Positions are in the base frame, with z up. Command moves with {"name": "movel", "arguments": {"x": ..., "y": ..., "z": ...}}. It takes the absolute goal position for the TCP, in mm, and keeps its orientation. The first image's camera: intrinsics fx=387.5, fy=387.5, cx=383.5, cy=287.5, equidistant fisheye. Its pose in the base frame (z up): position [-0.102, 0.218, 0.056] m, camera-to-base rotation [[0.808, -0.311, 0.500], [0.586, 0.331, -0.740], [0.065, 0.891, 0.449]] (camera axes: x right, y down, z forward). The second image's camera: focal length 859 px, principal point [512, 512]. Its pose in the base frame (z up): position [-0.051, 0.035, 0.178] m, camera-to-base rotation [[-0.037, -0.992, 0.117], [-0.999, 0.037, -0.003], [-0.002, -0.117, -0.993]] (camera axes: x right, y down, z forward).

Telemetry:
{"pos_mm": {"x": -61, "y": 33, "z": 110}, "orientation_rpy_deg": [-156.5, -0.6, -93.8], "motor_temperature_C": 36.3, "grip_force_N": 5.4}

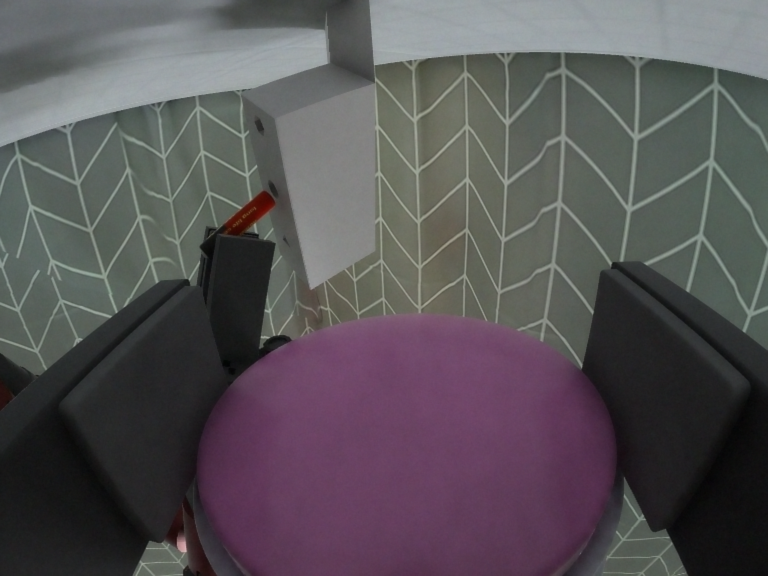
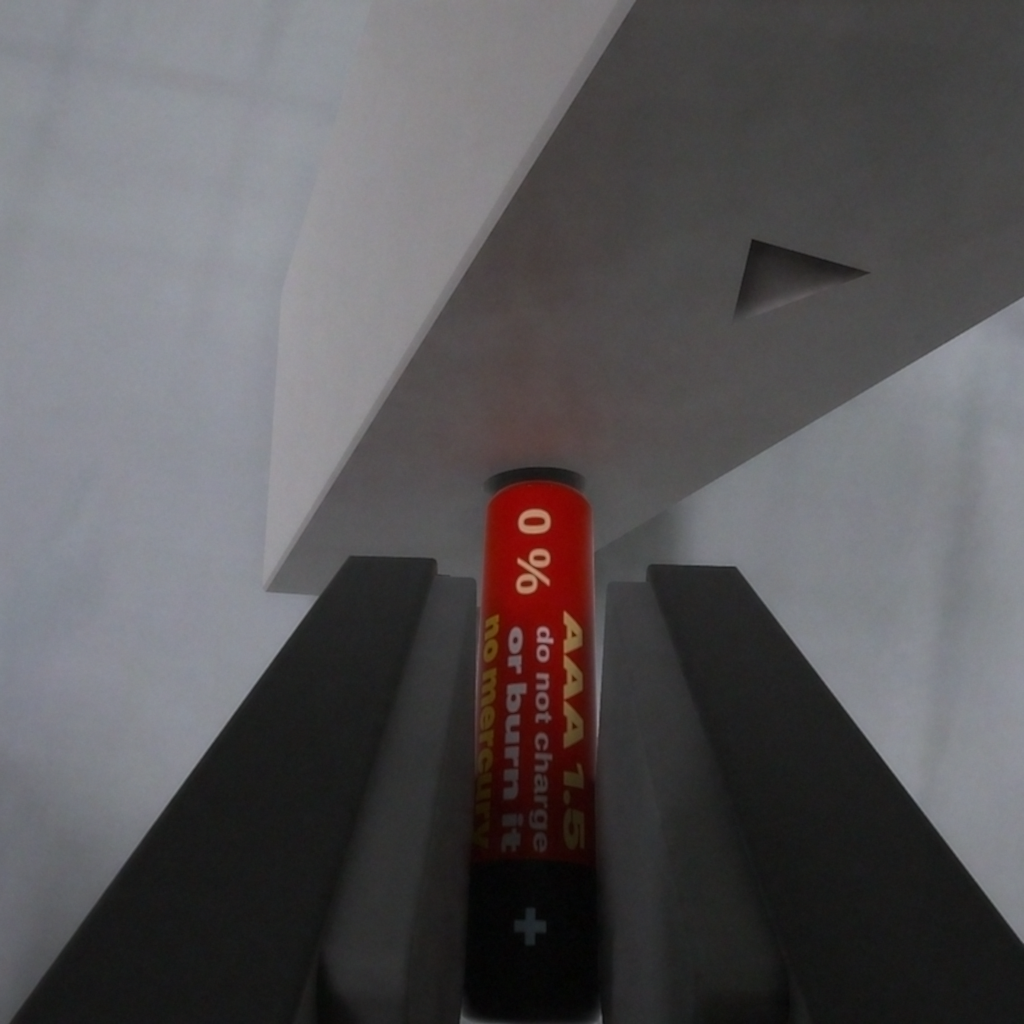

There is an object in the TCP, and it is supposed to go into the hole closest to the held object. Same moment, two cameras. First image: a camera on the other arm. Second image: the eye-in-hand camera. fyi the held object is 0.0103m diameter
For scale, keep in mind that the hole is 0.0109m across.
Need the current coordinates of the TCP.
{"x": -61, "y": 33, "z": 110}

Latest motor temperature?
36.3 C
